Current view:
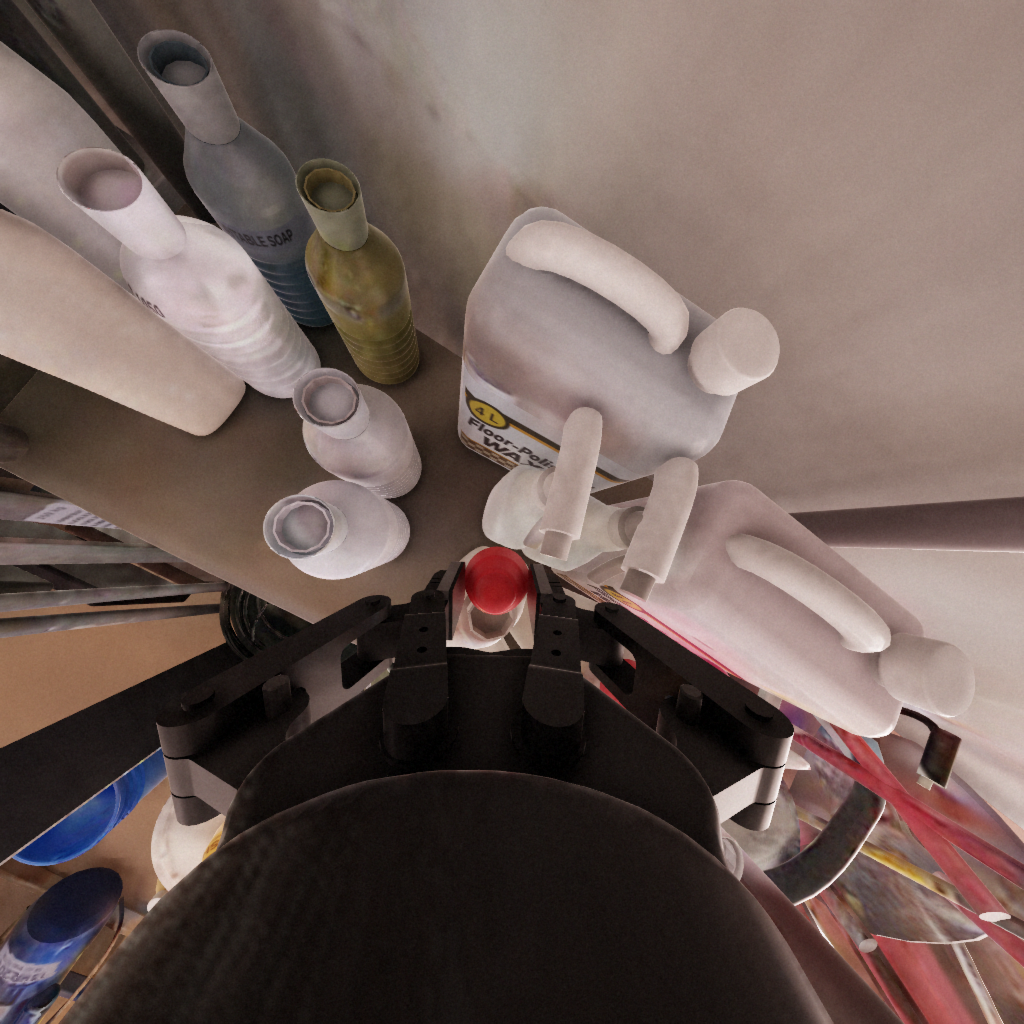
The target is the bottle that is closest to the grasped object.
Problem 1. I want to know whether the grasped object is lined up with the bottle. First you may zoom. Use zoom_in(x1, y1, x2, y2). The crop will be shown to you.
zoom_in(390, 430, 630, 670)
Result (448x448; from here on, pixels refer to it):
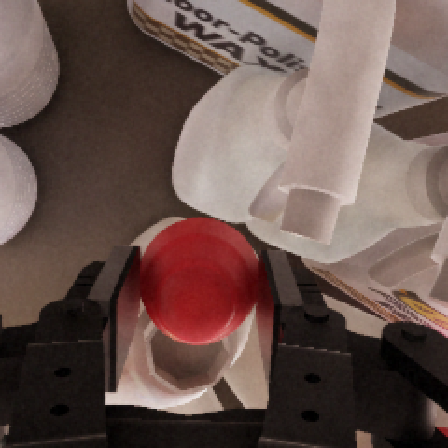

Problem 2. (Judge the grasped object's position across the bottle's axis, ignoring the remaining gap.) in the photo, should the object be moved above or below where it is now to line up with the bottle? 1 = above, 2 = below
2

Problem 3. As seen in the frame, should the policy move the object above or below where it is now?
Below

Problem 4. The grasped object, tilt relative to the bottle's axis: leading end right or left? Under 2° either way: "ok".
right

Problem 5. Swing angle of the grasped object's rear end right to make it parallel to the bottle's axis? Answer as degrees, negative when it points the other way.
10.1

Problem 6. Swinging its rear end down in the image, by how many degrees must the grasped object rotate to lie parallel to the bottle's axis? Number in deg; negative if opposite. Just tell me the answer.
-3.4

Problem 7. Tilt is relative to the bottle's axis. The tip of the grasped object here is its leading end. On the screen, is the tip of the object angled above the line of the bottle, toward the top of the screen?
Yes

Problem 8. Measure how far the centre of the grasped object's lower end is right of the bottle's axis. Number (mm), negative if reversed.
0.3

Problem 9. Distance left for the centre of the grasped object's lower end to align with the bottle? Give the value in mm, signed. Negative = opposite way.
0.3
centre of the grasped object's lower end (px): (199, 278)
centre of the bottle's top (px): (190, 348)
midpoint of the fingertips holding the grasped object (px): (198, 289)
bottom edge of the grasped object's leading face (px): (199, 339)
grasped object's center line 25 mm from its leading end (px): (196, 298)
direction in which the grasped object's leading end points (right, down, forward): [-0.02, 0.02, 1.00]
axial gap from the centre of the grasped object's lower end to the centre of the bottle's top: 16.1 mm
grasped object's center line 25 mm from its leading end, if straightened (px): (214, 292)
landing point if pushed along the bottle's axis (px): (191, 271)
